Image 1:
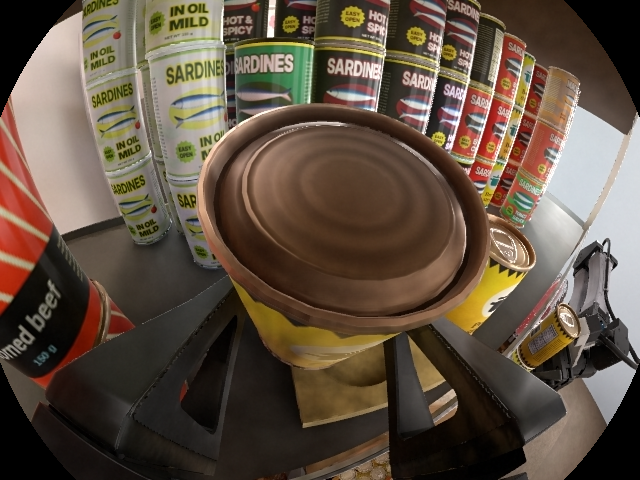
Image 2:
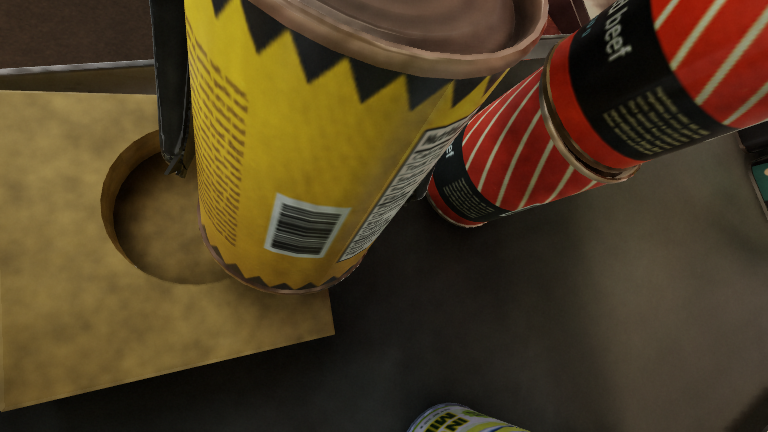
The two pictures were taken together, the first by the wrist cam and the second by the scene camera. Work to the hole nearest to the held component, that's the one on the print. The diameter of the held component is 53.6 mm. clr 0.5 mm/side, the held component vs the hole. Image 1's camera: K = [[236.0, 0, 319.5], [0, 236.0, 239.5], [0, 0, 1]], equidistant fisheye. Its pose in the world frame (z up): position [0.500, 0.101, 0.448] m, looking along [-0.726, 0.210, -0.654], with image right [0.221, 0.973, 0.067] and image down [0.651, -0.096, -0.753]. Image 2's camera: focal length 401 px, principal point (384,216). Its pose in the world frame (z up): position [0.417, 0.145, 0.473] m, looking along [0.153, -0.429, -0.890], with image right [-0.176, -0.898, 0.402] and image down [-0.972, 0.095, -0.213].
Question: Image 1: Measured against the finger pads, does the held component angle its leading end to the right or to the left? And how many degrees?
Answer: 0°
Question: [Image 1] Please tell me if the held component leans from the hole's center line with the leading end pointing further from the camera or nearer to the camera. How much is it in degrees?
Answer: 13° further
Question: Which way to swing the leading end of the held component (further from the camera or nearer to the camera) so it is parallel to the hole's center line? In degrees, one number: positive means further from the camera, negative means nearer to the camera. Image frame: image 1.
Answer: -13
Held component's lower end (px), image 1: (311,314)
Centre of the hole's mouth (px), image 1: (360,339)
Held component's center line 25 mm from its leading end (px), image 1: (317,297)
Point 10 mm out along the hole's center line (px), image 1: (364,330)
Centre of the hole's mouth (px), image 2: (199,201)
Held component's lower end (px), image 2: (291,213)
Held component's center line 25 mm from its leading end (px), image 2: (305,169)
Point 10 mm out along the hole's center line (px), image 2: (199,193)
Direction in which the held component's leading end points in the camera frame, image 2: [-0.34, 0.46, 0.82]
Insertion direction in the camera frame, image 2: [-0.40, 0.21, 0.89]
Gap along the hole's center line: 17.7 mm
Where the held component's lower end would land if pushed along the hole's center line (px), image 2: (281,224)
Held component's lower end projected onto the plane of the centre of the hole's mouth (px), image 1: (310,331)
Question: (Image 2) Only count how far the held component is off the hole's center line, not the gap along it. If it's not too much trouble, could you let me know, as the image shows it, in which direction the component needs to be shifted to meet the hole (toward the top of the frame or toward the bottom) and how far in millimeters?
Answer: Toward the top of the frame, 5.4 mm
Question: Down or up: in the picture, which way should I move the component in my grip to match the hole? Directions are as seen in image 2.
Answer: up
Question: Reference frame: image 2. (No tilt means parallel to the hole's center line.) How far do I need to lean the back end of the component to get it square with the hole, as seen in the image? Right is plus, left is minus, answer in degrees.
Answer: 3°
